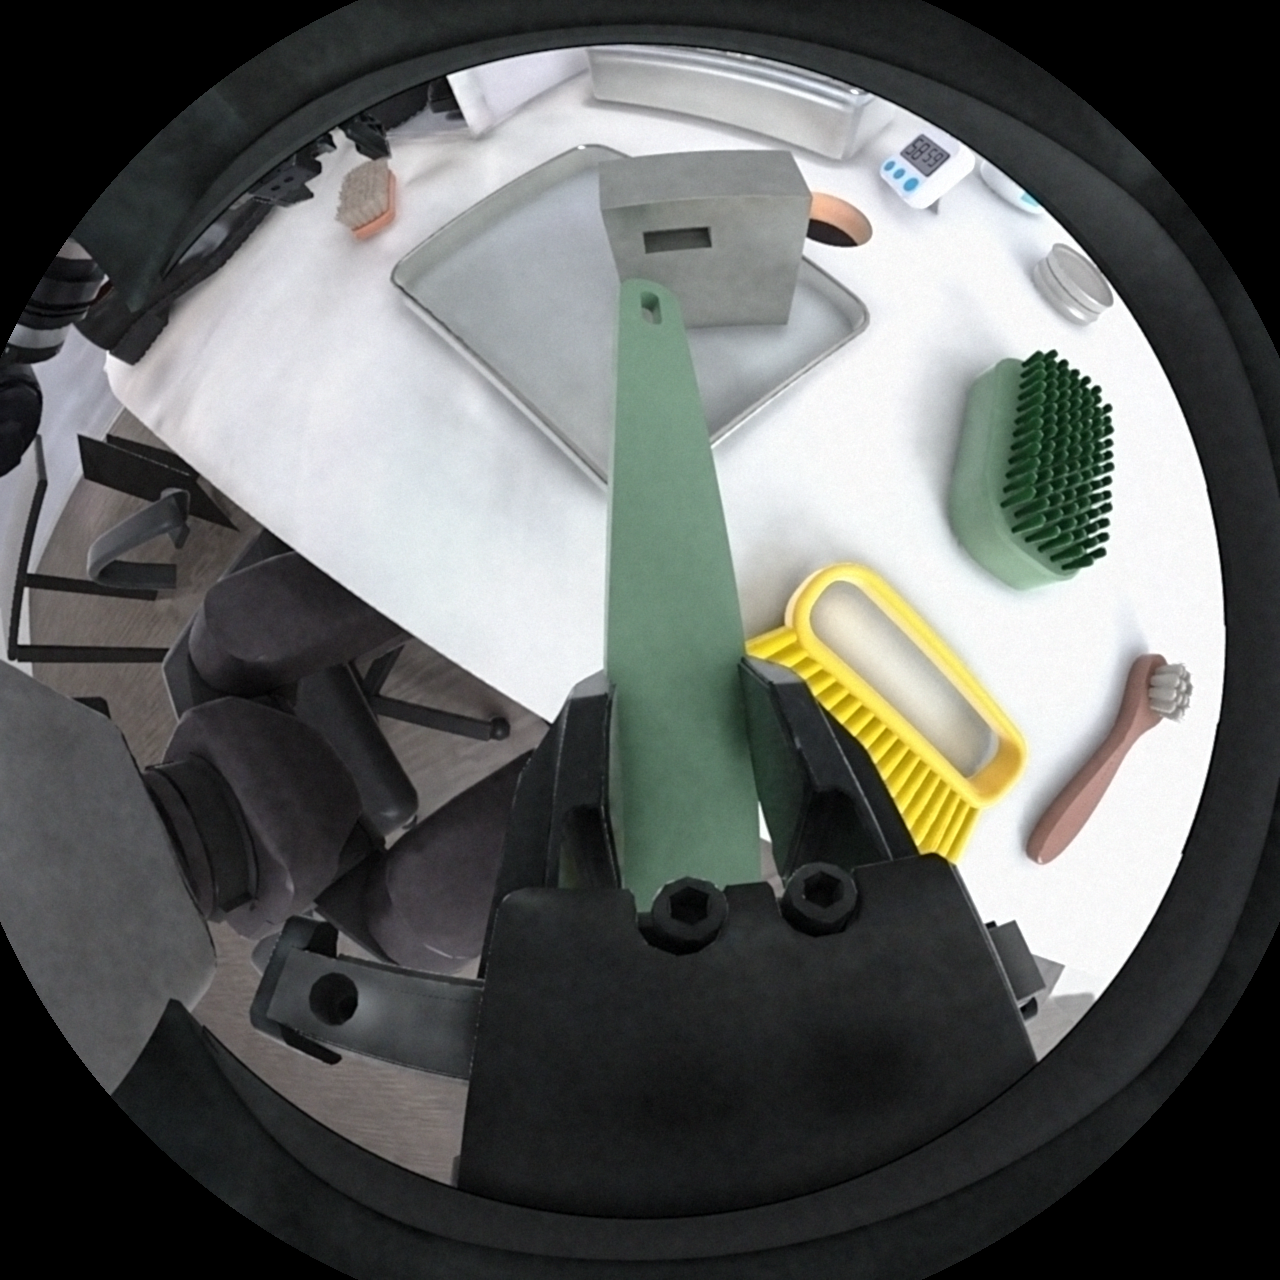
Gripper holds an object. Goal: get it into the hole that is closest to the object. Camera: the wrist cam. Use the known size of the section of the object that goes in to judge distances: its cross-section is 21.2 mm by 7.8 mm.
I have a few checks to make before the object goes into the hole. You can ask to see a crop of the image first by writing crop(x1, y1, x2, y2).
crop(430, 150, 770, 490)
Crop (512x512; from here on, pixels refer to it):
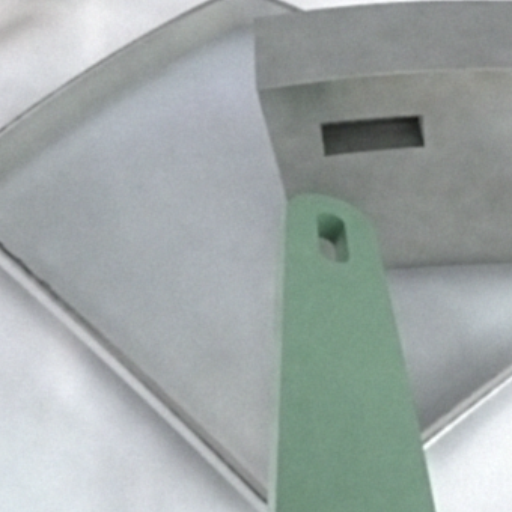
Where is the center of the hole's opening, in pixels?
(372, 135)
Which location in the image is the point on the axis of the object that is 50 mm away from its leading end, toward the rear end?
(336, 342)
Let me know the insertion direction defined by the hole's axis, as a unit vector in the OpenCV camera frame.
[-0.06, -1.00, 0.04]
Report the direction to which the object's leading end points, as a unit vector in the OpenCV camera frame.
[-0.05, -0.96, 0.26]
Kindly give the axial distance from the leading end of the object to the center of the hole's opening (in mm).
21.9 mm
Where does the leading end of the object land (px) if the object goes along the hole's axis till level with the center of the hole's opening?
(317, 152)
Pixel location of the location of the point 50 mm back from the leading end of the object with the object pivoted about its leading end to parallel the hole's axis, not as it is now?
(338, 375)
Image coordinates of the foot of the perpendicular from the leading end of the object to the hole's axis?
(382, 190)
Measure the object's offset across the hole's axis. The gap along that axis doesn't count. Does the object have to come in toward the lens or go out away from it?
in
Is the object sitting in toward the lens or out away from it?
out
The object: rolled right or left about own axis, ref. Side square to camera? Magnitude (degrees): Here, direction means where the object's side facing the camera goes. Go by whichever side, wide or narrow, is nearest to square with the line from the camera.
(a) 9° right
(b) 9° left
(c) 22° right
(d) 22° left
c
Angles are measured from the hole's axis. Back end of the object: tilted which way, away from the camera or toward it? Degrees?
Toward the camera, 13°
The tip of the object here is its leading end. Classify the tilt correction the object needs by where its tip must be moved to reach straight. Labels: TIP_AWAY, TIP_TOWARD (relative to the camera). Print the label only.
TIP_TOWARD
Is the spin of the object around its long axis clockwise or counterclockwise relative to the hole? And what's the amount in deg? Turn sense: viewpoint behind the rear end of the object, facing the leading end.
Clockwise, 26°
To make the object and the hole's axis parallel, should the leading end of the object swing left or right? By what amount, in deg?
Right, 1°
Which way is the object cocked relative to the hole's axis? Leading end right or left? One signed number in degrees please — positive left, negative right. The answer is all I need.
1
